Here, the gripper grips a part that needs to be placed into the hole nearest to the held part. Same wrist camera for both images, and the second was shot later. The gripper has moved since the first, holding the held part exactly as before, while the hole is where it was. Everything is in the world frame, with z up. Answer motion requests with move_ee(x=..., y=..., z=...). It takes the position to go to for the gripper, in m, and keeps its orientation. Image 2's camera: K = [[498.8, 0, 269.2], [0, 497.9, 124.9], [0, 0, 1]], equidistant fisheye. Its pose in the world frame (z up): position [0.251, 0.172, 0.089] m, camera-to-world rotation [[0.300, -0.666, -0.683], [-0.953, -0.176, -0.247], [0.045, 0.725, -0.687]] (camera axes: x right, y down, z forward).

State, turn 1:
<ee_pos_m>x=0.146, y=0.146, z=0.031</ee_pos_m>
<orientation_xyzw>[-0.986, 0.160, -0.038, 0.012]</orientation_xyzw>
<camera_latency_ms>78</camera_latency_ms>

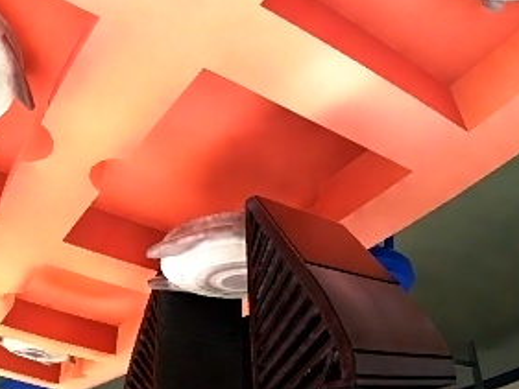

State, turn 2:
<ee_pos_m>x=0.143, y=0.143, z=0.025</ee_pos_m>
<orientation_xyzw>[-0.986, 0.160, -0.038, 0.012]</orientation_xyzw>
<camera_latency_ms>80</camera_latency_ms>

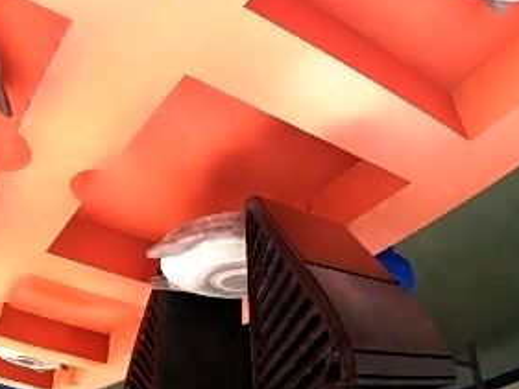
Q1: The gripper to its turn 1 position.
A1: move_ee(x=0.146, y=0.146, z=0.031)
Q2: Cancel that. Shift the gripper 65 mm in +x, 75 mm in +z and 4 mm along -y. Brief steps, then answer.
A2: Now at x=0.143, y=0.143, z=0.025
Move by x=0.065, y=-0.004, z=0.075
x: 0.143 + 0.065 = 0.208
y: 0.143 - 0.004 = 0.139
z: 0.025 + 0.075 = 0.100
So: move_ee(x=0.208, y=0.139, z=0.100)
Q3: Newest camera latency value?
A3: 80 ms
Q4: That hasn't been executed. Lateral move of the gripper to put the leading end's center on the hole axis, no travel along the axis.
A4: move_ee(x=0.144, y=0.153, z=0.025)
